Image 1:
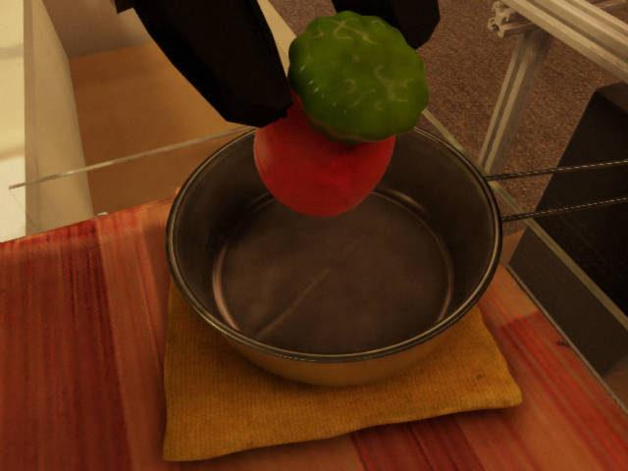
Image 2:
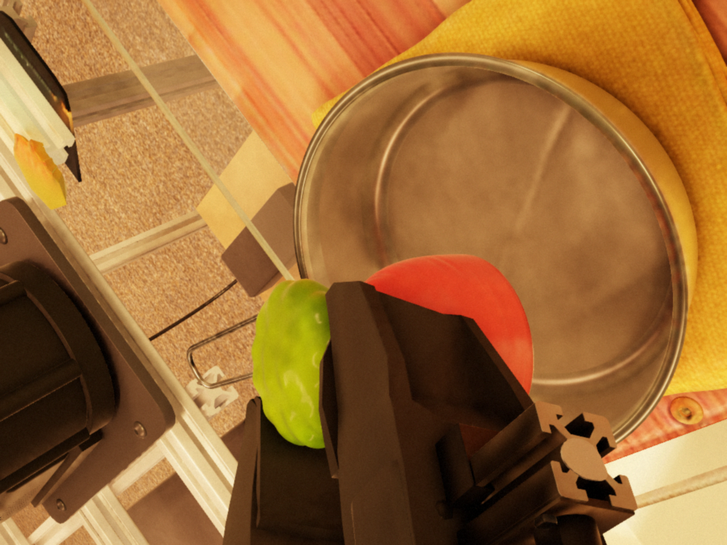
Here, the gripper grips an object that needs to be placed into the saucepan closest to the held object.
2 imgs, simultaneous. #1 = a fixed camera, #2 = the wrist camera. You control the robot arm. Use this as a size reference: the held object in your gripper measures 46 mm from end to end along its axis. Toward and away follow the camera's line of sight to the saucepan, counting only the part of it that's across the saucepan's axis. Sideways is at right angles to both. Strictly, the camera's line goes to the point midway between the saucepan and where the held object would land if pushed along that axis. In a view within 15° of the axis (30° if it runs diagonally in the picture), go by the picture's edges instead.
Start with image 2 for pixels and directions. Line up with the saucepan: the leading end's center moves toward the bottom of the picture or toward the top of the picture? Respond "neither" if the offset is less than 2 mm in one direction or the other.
up

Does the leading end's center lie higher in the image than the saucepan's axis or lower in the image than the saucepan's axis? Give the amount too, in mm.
11.2 mm lower

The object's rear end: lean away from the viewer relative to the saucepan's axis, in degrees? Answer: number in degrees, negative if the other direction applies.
3

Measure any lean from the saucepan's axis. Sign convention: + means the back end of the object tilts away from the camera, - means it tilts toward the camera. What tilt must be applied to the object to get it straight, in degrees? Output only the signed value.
-3

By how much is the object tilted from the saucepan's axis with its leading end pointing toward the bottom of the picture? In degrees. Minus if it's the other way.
26

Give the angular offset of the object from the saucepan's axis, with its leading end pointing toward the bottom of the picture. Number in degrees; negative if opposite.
26

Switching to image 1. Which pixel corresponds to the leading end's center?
(315, 157)

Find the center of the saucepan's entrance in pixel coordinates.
(332, 208)

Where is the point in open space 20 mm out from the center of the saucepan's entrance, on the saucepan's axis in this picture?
(333, 155)

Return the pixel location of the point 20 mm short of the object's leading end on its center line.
(333, 120)

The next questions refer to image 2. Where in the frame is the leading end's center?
(470, 344)

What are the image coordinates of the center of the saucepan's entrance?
(462, 281)

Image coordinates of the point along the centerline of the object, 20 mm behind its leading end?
(392, 354)

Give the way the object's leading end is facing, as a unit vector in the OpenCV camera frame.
[0.83, -0.04, 0.56]

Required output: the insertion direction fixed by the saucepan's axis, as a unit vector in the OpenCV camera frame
[0.59, -0.38, 0.71]

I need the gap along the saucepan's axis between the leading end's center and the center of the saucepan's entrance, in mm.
11.0

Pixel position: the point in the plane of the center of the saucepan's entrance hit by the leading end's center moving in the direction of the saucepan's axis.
(495, 321)

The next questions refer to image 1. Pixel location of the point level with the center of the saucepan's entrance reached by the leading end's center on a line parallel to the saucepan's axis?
(315, 184)

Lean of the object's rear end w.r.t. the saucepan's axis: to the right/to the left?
right

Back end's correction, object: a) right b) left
b
